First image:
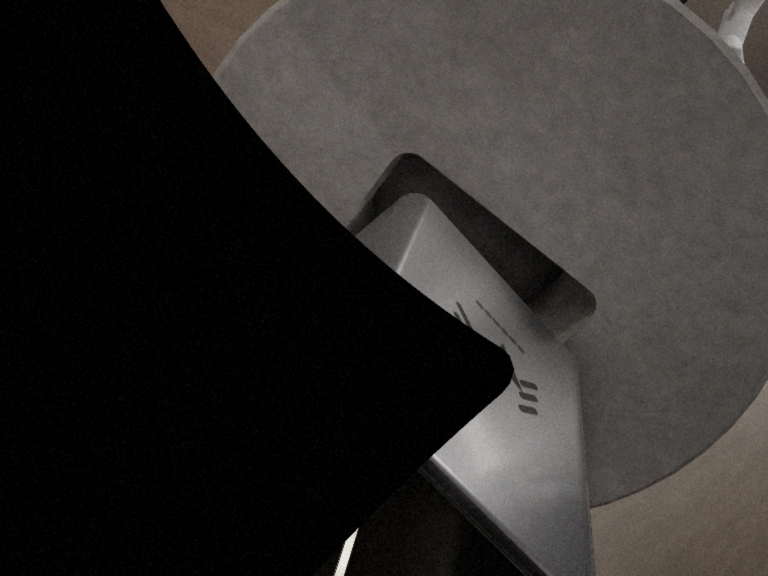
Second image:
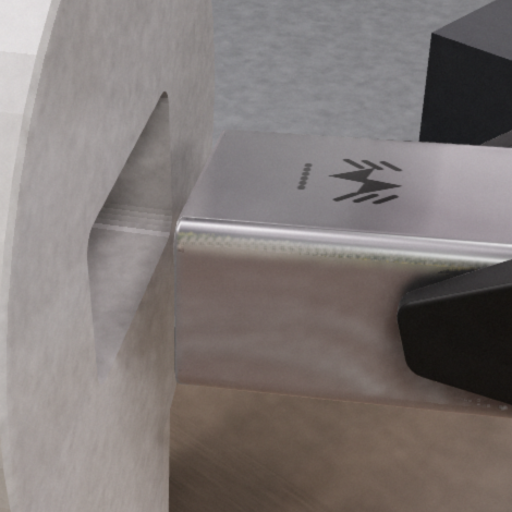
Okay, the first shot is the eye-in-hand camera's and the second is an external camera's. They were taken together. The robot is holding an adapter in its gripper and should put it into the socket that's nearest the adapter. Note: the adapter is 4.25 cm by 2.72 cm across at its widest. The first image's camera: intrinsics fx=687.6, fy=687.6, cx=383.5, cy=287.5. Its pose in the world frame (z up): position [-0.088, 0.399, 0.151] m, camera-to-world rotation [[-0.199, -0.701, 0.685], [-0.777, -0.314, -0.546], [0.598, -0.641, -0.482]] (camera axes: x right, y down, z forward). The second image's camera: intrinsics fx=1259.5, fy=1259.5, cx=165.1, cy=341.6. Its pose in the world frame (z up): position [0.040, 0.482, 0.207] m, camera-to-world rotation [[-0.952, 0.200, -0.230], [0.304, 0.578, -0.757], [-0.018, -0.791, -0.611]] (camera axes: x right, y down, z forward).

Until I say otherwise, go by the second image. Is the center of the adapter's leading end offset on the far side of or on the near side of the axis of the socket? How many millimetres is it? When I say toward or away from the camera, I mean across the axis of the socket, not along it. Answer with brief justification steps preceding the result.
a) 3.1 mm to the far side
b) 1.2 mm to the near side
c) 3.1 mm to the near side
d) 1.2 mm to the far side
The second image: leading end at [199, 249], socket at [134, 233]
The first image: leading end at [442, 322], socket at [454, 281]
Let g be the gap along the axis, d the offset away from the second image's camera, and s the offset downward in the second image
s ≈ 1.3 mm
In the second image it looks 10.4 mm out along the axis: 0.97 g + 0.25 d = 10.4
In the first image it looks 7.3 mm out along the axis: 0.44 g + 0.74 d + 0.51 s = 7.3
Solving: g = 9.9 mm, d = 3.1 mm
=> a
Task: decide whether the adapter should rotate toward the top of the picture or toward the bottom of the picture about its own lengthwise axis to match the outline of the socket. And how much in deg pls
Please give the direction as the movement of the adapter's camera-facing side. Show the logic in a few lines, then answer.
Across its leading end, its midline runs from [198, 325] to [199, 169]
Matched to the socket, that would run from [201, 316] to [196, 176]
So it's rolled about 11° toward the top of the picture
=> down, 11°
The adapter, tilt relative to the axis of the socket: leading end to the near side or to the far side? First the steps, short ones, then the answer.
If it were straight, the adapter would be seen about 79° from end-on
It's seen about 80° from end-on
Its tail end leans 80 - 79 = 1° to the far side, so its leading end points to the near side
=> near side
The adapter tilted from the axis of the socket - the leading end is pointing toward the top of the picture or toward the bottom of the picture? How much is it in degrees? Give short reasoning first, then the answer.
Leading end at [199, 249]
30 mm back along its center line: [391, 265]
If it were straight, that would be at [390, 275]
The difference has a component of 9.2 px toward the top of the picture
At about 6.57 px/mm, that's 9.2 / 6.57 = 1.4 mm
Its tail end leans asin(1.4 / 30) = 3° that way, so its leading end points toward the bottom of the picture
=> down, 3°
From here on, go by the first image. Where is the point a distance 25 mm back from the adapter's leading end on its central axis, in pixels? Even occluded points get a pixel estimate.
[420, 409]
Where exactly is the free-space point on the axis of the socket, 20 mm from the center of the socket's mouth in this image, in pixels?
[434, 334]
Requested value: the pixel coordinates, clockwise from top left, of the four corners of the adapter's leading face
[303, 279], [417, 181], [586, 367], [463, 441]
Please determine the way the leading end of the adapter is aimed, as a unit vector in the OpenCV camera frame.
[0.20, -0.44, 0.88]
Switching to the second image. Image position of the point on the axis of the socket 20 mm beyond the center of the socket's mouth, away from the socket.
[259, 249]
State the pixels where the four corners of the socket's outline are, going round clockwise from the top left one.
[167, 82], [172, 228], [99, 394], [85, 238]
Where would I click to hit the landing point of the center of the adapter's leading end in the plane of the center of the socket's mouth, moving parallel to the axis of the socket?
[138, 242]
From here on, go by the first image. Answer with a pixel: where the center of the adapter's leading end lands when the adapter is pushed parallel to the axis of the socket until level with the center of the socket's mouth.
[452, 297]
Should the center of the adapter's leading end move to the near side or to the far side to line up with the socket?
near side
